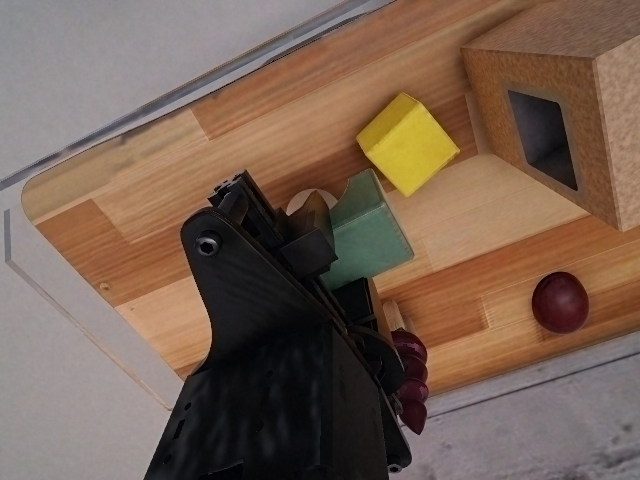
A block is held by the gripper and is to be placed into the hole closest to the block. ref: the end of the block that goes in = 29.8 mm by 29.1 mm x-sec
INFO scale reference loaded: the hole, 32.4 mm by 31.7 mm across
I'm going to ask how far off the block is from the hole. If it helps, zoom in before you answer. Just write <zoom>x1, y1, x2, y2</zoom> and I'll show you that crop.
<zoom>250, 0, 640, 390</zoom>
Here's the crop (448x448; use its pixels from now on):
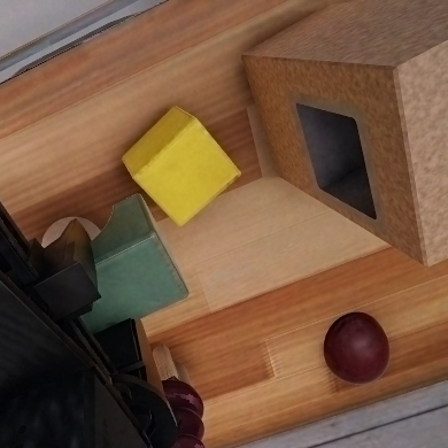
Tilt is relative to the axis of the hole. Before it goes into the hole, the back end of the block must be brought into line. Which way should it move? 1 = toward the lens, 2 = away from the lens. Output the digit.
1
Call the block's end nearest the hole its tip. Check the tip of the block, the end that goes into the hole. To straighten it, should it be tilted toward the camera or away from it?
Away from it
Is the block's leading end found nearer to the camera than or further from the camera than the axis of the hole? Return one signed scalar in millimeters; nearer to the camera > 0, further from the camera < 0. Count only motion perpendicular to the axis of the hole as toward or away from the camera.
-4.0
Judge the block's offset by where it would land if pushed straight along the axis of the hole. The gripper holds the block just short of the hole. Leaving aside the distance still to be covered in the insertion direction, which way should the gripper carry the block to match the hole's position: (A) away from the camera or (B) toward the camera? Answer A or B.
B
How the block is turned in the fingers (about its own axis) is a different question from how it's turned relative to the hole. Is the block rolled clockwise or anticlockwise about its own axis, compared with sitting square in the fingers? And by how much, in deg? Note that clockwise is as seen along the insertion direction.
8° clockwise
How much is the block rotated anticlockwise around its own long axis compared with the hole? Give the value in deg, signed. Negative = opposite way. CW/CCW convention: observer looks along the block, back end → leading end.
-6
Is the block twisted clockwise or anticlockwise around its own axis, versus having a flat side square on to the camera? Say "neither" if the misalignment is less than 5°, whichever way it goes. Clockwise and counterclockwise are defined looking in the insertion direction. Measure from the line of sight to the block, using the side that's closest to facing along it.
clockwise
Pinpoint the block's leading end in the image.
[164, 242]
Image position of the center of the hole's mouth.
[334, 158]
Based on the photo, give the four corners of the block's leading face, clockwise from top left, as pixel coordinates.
[139, 190], [171, 251], [192, 297], [156, 231]
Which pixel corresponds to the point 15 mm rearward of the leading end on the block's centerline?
[125, 261]
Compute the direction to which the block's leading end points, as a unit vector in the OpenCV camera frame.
[0.87, -0.43, -0.25]
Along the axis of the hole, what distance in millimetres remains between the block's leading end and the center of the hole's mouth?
56.3 mm
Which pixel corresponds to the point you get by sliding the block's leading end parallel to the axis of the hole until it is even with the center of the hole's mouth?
[328, 160]
